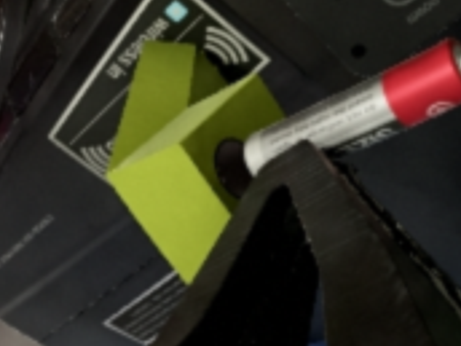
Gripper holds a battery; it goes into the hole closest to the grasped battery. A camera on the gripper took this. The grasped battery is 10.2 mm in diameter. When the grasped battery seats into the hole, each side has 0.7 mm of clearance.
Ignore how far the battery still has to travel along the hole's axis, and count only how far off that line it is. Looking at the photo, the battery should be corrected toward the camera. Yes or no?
No

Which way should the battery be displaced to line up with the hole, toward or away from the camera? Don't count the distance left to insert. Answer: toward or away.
away

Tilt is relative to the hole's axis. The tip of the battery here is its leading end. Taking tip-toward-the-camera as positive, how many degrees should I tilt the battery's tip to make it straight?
-2 degrees

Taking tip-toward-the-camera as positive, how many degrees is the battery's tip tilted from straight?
2 degrees
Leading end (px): (261, 159)
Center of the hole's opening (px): (238, 168)
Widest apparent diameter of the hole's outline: 58 px
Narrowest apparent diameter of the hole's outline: 38 px
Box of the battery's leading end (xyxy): [242, 134, 280, 185]
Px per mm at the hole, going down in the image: 5.0
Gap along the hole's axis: 0.0087 m
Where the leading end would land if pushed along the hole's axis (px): (229, 172)
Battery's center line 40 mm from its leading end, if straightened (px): (446, 77)
